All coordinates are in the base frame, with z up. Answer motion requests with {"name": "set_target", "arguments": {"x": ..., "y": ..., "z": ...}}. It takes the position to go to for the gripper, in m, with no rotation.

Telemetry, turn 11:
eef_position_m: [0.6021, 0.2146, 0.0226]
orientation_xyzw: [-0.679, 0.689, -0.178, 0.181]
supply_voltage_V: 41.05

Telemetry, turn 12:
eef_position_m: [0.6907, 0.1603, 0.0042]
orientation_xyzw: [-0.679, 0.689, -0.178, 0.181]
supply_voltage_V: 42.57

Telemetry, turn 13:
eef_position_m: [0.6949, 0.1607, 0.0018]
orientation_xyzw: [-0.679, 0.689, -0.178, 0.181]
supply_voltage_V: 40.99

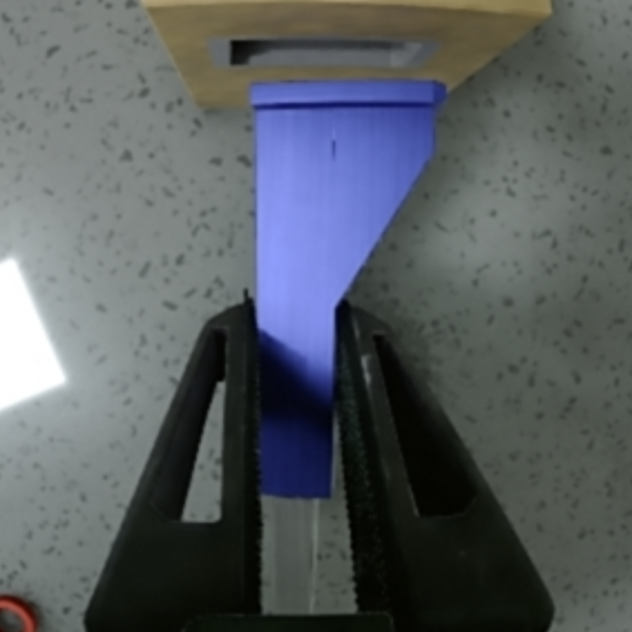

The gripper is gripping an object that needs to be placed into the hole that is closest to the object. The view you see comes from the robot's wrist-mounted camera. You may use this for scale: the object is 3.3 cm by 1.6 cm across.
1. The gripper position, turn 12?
[0.6907, 0.1603, 0.0042]
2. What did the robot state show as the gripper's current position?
[0.6949, 0.1607, 0.0018]
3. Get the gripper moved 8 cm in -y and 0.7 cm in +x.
{"name": "set_target", "arguments": {"x": 0.7019, "y": 0.0807, "z": 0.0018}}
